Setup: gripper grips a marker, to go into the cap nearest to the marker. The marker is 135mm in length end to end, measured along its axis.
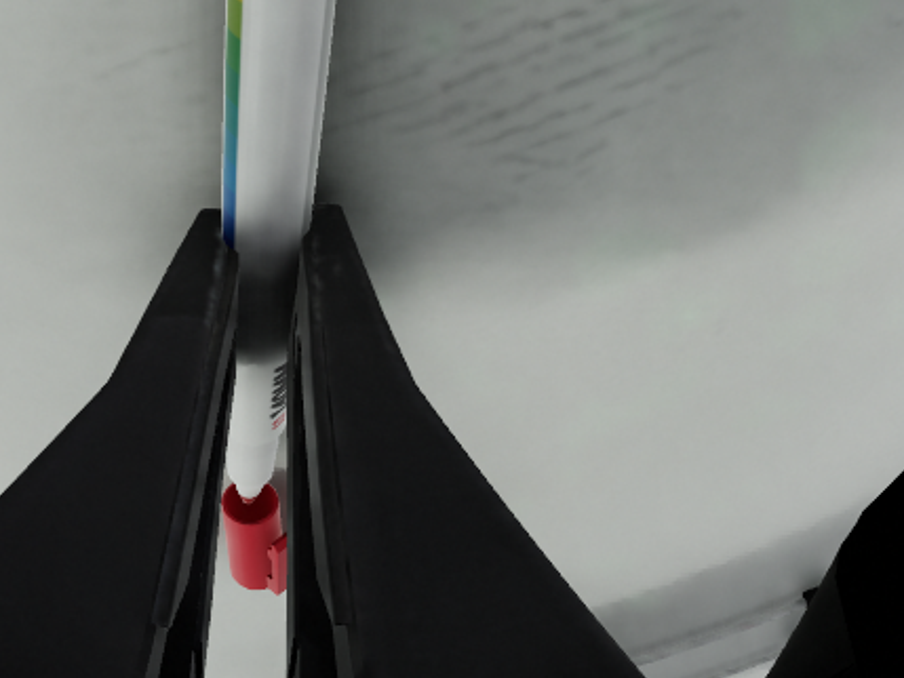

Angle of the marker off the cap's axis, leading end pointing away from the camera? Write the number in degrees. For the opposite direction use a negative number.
2
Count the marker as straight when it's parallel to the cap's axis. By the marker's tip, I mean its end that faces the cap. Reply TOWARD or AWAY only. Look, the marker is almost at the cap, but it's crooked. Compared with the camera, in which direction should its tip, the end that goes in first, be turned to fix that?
TOWARD
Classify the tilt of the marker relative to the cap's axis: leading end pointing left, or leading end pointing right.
Left
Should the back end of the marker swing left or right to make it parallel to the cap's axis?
Left
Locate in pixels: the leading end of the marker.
(248, 500)
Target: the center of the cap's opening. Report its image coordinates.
(250, 501)
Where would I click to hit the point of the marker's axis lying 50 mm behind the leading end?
(255, 371)
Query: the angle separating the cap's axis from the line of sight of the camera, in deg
25°
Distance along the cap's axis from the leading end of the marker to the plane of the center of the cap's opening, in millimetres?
1 mm
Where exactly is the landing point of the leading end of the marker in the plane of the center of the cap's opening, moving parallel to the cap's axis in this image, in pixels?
(248, 502)
